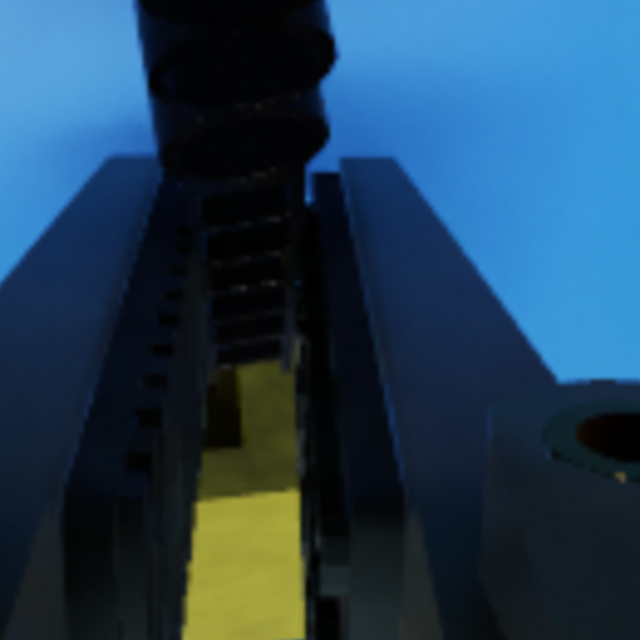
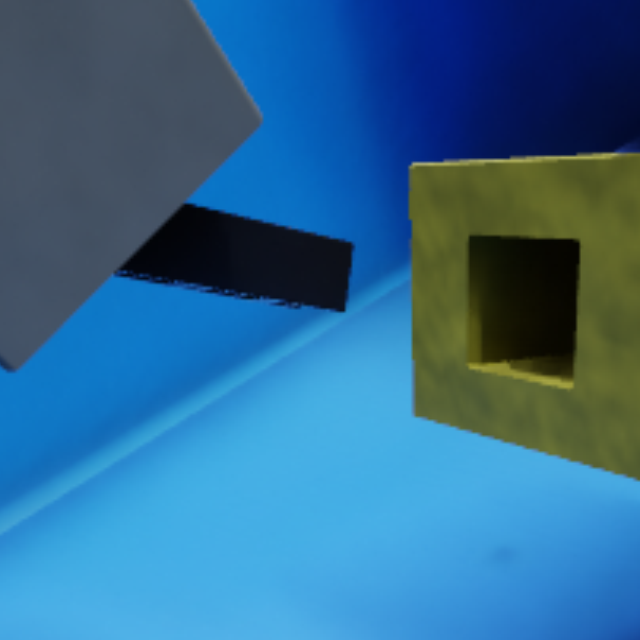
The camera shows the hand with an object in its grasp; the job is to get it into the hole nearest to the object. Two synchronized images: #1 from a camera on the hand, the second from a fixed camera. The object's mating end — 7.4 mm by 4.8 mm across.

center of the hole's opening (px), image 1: (176, 406)
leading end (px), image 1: (245, 353)
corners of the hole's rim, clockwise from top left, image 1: (105, 368), (237, 353), (249, 446), (113, 462)
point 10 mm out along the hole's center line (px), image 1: (168, 353)
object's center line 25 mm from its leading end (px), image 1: (242, 247)
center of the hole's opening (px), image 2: (518, 309)
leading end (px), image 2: (323, 277)
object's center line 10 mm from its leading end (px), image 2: (198, 251)
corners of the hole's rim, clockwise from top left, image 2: (467, 234), (580, 239), (573, 389), (466, 367)
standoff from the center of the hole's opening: 13.2 mm
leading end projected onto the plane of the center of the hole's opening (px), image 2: (465, 266)
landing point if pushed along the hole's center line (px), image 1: (249, 424)

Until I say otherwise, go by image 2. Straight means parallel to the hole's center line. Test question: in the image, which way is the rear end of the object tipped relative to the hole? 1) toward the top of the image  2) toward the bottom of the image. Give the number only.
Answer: 1

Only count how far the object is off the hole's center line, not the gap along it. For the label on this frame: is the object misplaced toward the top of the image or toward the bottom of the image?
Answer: Top

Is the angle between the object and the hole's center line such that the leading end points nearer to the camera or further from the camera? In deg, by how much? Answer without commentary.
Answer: 2° further

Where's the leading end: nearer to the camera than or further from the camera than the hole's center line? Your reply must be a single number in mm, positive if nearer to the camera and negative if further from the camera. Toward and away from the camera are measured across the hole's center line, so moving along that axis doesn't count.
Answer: -6.4

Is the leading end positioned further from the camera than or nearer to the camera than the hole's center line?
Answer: further

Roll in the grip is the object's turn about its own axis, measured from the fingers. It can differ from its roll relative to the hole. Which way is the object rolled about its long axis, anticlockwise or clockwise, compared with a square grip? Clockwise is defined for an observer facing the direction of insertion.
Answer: anticlockwise

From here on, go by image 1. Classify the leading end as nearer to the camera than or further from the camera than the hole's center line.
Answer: nearer

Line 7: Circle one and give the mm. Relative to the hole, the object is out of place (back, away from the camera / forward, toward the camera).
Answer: Forward, toward the camera, 2.7 mm
